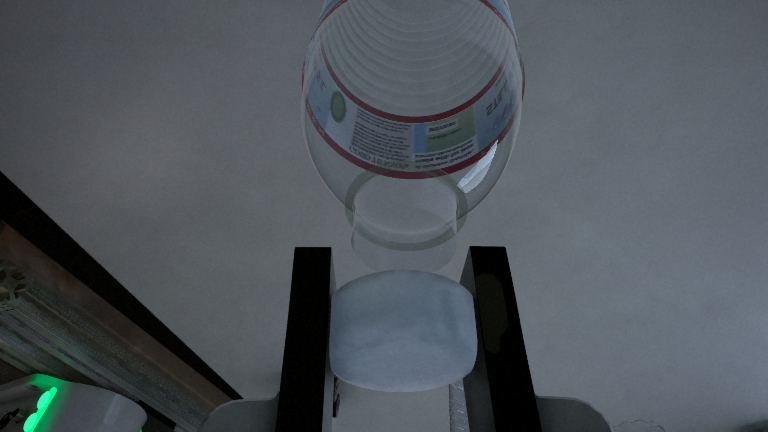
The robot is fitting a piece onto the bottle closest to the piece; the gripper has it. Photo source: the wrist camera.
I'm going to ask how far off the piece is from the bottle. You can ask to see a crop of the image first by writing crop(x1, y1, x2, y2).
crop(290, 172, 550, 432)
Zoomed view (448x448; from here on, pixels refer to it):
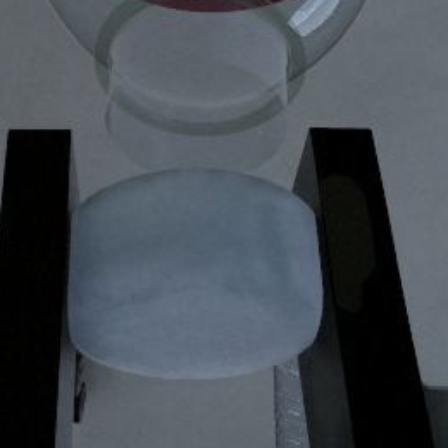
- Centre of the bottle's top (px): (196, 124)
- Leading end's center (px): (191, 236)
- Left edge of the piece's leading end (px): (64, 236)
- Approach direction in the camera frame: [0.07, -0.71, 0.70]
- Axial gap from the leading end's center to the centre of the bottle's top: 14.8 mm
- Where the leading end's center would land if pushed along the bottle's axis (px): (196, 135)
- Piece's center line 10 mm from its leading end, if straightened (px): (186, 317)
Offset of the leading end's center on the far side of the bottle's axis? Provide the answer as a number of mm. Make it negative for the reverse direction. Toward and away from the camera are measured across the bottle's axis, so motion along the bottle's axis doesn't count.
2.0
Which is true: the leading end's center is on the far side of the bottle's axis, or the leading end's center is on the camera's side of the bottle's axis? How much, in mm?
Far side, 2.0 mm
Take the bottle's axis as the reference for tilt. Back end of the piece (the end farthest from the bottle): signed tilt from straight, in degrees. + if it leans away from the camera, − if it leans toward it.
5.2°
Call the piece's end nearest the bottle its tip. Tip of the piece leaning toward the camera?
Yes
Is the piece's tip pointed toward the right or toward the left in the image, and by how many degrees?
Toward the left, 4.2°
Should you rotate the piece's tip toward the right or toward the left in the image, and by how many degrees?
Toward the right, 4.2°
